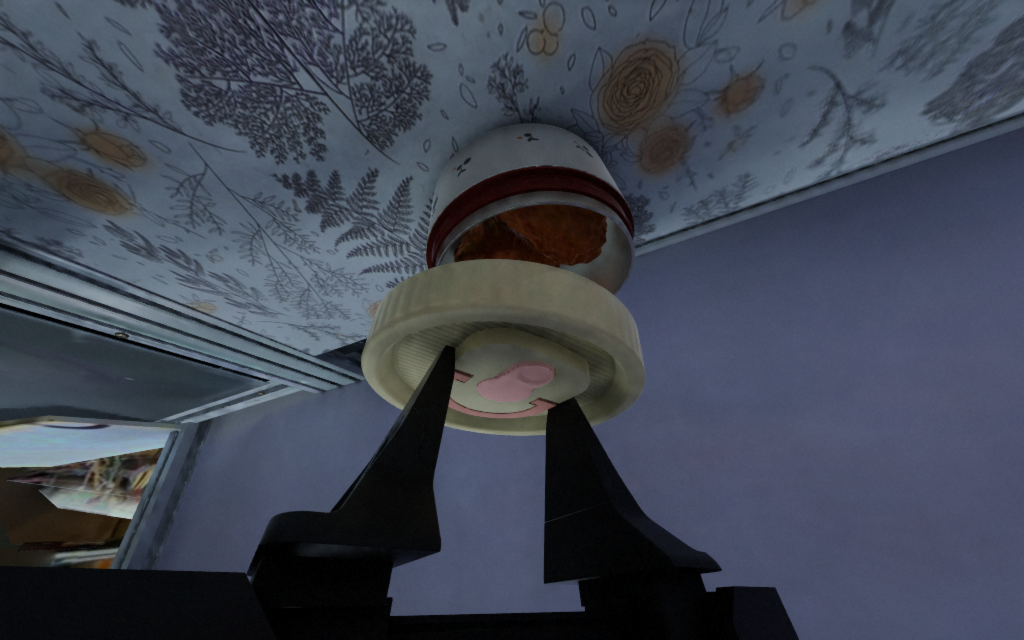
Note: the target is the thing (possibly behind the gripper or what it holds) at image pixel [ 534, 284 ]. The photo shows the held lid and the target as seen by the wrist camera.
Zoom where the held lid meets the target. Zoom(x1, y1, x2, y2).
zoom(260, 0, 800, 540)
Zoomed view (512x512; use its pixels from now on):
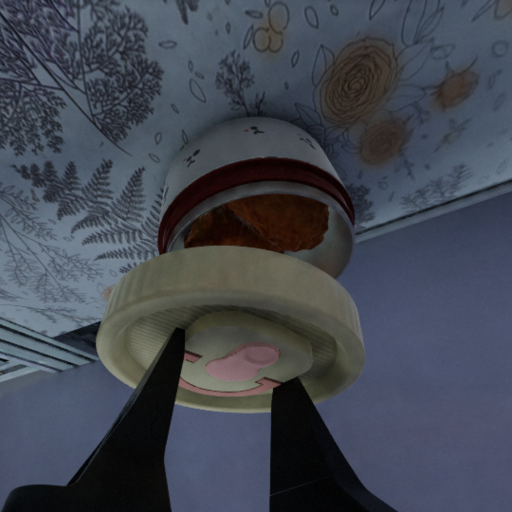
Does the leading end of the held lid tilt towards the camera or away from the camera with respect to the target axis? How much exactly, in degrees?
away, 6.5°
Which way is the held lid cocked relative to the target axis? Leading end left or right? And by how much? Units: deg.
right, 8.7°
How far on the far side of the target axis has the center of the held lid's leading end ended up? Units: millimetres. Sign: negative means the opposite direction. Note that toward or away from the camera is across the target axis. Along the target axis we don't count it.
-7
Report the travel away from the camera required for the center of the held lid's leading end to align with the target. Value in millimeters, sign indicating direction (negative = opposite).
7
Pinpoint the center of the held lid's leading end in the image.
(232, 335)
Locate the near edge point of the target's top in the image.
(255, 192)
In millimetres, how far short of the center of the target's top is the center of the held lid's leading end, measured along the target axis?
43 mm
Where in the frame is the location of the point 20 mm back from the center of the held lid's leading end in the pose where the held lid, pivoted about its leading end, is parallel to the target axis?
(236, 374)
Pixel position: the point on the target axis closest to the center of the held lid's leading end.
(272, 335)
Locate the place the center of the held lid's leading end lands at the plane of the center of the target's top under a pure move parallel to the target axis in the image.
(225, 267)
